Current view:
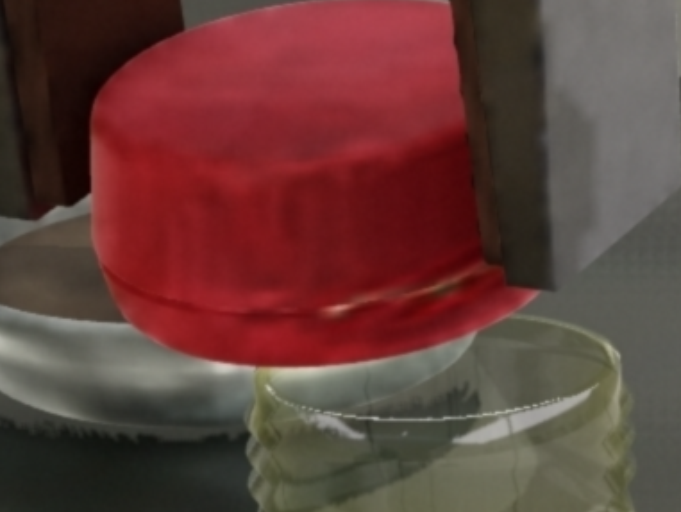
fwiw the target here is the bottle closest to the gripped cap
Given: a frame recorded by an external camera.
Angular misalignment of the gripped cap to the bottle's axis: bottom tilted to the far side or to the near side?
far side
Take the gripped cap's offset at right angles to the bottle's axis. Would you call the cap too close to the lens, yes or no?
No
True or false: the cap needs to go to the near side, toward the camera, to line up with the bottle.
True
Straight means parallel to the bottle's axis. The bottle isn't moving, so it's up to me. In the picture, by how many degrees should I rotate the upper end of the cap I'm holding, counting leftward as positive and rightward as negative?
-4°
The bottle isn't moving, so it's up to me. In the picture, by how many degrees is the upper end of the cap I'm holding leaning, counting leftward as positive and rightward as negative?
4°
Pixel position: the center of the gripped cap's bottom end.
(343, 278)
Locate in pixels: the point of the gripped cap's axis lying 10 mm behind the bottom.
(328, 165)
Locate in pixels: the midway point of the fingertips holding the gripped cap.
(331, 191)
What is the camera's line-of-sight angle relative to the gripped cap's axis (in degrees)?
67
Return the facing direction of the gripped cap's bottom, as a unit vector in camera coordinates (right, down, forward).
[0.09, 0.91, 0.41]
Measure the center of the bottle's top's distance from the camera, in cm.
50.8 cm
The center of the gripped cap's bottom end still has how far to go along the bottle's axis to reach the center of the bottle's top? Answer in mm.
5.2 mm
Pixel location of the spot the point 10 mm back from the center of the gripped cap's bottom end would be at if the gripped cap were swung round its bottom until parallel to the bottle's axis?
(336, 160)
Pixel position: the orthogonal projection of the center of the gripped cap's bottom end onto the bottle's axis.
(433, 303)
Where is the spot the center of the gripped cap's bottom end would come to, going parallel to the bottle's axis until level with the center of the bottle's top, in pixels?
(346, 339)
